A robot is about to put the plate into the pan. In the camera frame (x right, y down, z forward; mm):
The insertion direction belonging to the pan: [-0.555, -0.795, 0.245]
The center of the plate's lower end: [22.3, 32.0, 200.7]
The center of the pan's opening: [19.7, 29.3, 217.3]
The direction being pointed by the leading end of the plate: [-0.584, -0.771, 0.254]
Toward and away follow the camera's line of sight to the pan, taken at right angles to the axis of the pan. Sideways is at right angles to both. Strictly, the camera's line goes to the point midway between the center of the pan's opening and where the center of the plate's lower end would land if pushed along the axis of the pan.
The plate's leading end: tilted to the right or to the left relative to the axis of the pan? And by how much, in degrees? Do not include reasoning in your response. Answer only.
Left, 2 degrees
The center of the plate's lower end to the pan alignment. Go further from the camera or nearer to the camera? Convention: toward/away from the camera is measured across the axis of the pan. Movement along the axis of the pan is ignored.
Further
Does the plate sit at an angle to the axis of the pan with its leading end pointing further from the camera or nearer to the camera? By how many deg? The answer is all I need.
Further, 1 degree
